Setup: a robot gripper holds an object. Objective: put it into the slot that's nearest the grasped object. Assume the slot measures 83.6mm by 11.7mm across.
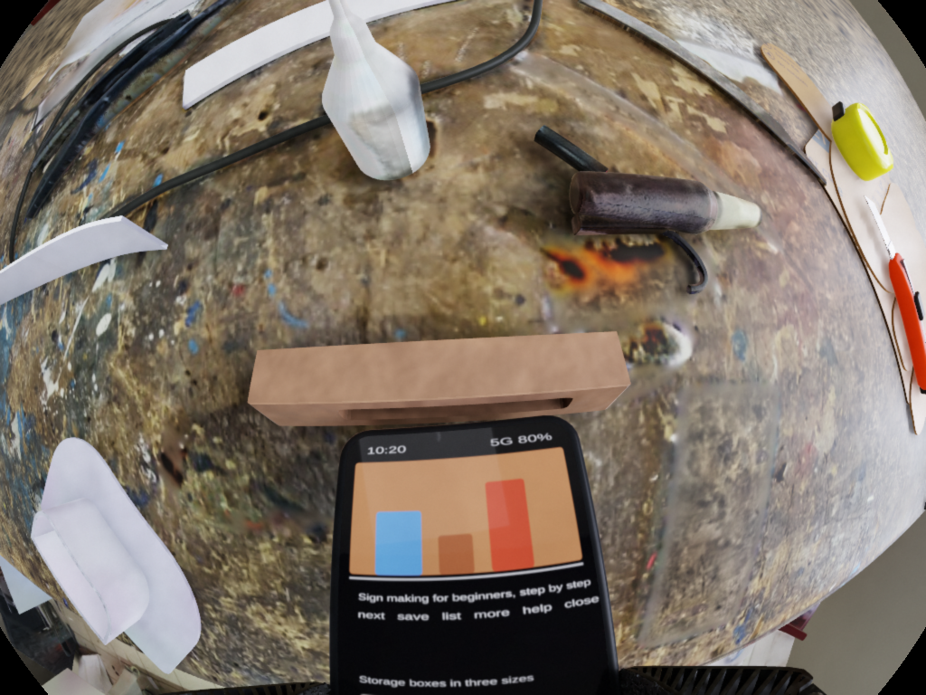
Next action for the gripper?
Tilt the object's back end 11° farther from the camera, pivoting on its leading end. Roll it 4° clockwise, as seen from its back end. Shift the object 1.6 mm closer to the camera. Then push it straight in.
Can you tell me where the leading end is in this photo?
(457, 428)
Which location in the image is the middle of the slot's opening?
(455, 411)
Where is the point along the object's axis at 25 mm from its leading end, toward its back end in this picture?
(460, 496)
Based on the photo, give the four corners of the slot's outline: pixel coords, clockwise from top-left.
(335, 409), (574, 397), (566, 408), (344, 420)
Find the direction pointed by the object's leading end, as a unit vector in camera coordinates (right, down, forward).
[-0.05, -0.77, 0.64]
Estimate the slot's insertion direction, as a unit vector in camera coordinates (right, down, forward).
[-0.06, -0.87, 0.48]
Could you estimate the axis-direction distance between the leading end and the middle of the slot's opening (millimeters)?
5.8
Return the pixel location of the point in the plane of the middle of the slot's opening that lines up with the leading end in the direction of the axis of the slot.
(456, 412)
